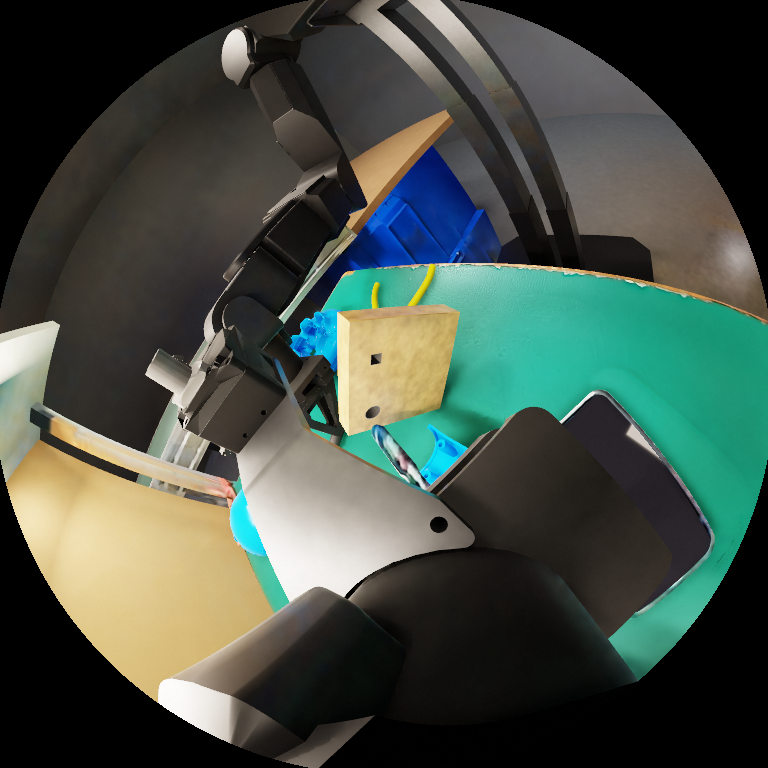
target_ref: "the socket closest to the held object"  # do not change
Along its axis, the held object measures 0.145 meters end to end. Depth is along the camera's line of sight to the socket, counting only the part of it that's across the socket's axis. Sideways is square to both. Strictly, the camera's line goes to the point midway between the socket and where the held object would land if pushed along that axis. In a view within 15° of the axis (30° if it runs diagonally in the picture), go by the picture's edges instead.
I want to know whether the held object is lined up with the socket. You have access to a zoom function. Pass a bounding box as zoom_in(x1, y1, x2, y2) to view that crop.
zoom_in(310, 380, 410, 480)
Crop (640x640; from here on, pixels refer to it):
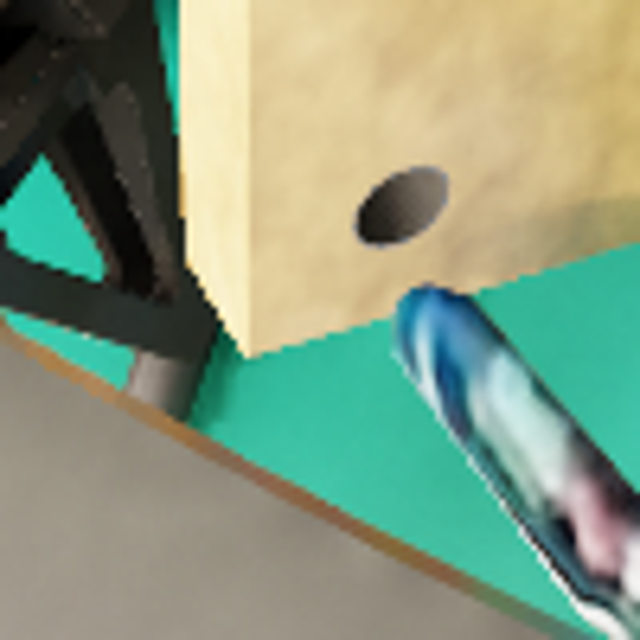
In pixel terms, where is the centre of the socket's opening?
[402, 207]
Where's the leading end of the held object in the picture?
[414, 300]
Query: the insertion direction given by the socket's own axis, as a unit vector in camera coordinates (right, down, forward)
[-0.47, -0.50, 0.73]
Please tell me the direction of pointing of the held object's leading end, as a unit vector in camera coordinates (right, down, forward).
[-0.48, -0.48, 0.73]
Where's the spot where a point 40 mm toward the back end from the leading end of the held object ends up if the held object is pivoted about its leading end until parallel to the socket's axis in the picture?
[577, 518]
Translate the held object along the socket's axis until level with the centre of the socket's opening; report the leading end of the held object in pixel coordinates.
[377, 250]
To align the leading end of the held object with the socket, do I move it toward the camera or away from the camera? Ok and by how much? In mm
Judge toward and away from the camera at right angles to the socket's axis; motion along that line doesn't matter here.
toward, 3.7 mm
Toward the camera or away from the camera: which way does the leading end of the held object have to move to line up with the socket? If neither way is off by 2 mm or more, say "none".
toward
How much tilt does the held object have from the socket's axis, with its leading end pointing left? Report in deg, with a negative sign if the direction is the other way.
1
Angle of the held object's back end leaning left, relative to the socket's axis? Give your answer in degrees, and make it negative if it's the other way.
-1
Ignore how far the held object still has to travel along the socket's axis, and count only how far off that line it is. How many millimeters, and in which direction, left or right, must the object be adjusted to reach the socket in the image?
5.9 mm, right
